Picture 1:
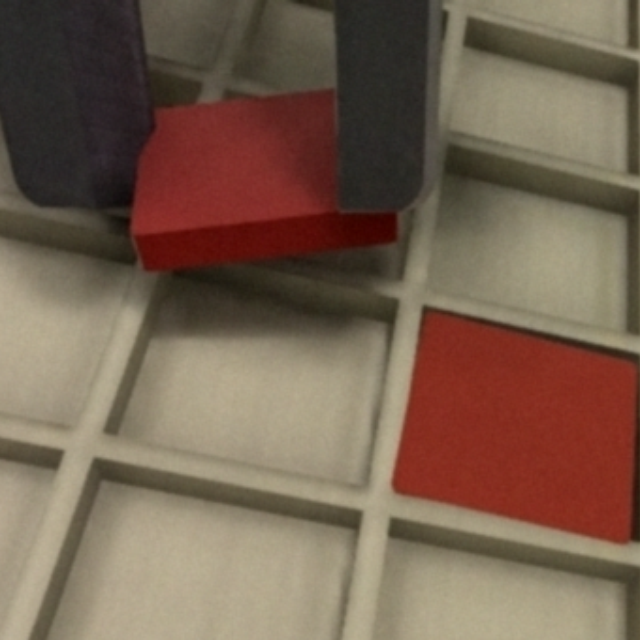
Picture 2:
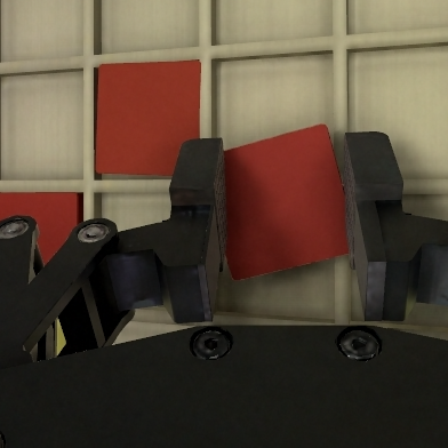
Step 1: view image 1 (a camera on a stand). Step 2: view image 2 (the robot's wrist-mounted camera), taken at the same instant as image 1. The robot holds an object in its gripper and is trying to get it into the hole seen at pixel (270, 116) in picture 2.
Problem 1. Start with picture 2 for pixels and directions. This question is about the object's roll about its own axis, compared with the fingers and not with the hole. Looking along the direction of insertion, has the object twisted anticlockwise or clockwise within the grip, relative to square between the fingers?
anticlockwise
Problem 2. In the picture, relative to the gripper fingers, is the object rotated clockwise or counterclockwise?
It's rotated counterclockwise.
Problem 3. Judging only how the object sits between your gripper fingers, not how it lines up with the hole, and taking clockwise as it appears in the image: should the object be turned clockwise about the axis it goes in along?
Yes
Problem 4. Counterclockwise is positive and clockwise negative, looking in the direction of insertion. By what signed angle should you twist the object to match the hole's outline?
-13.9°
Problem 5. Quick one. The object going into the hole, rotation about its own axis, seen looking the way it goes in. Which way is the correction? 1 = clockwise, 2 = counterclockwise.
1
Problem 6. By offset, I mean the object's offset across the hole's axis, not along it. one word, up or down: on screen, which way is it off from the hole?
down
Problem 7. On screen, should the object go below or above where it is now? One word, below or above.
above
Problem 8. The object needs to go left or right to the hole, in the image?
Left
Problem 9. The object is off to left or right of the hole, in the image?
Right
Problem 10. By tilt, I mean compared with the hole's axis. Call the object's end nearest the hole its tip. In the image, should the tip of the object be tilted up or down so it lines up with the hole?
down
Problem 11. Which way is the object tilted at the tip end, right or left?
Left
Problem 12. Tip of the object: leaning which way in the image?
Left
